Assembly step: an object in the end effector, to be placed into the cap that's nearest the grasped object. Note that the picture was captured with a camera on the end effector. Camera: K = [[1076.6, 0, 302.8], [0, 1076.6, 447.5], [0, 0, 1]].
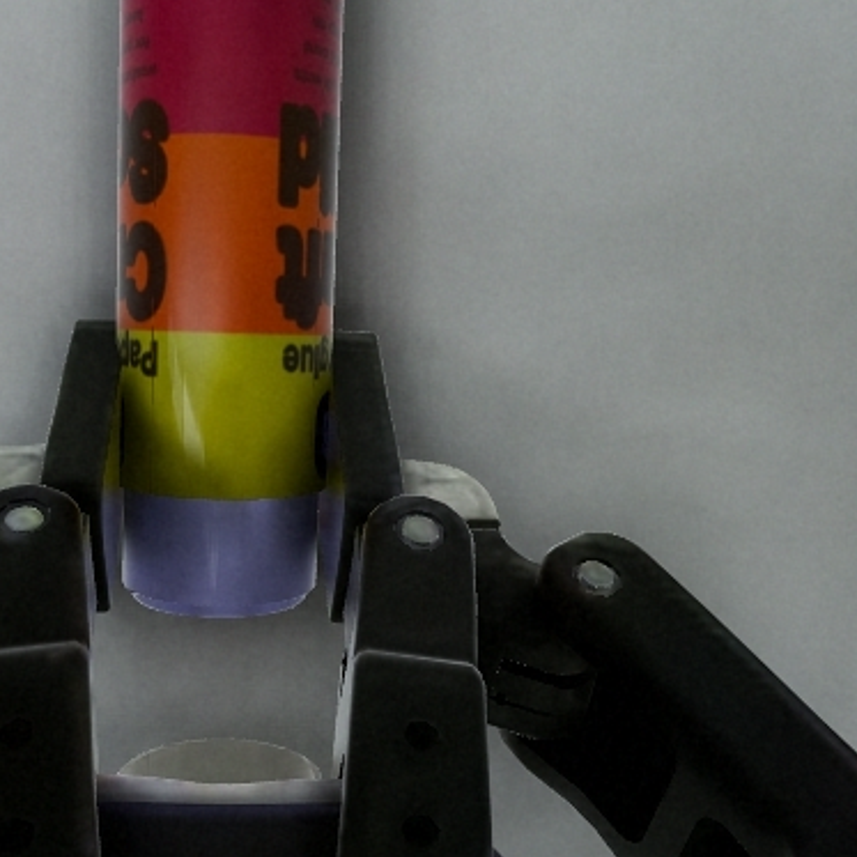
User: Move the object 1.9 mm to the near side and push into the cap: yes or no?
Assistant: Yes. It's already straight, so go ahead.
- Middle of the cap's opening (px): (218, 776)
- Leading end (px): (219, 595)
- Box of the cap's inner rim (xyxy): [121, 740, 314, 820]
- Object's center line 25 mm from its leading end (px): (223, 418)
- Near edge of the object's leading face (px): (219, 619)
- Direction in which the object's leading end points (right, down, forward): [-0.03, 0.99, 0.12]
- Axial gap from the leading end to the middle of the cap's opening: 25.6 mm
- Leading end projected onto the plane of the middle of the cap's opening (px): (218, 770)
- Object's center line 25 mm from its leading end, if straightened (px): (220, 417)
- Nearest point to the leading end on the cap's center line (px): (220, 599)
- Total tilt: 1°
